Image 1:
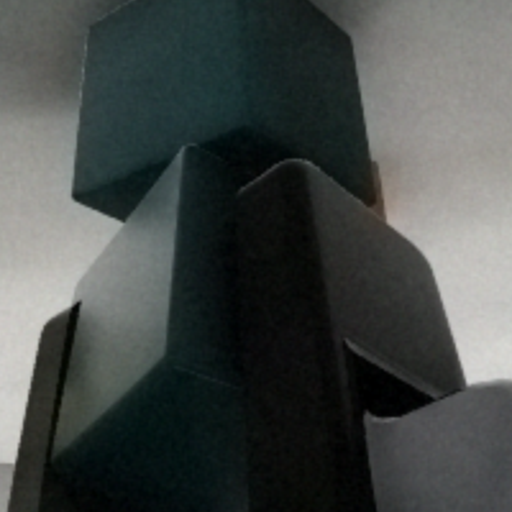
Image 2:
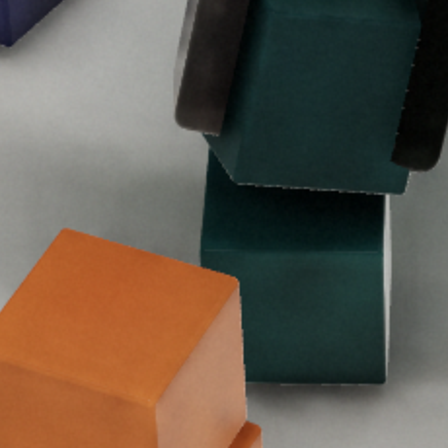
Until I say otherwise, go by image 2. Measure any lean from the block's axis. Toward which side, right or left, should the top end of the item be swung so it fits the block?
left
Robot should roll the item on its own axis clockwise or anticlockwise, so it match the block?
clockwise
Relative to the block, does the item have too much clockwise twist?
No.
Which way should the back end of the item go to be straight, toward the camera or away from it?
Toward the camera, by 19°.
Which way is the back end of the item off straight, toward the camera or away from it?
Away from the camera, by 19°.
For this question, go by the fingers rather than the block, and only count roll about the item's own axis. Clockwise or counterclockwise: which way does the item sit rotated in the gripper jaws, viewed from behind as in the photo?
Counterclockwise
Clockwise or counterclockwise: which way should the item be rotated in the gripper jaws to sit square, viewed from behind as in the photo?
Clockwise
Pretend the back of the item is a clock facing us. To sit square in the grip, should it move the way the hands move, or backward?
It should move the way the hands move, 15°.
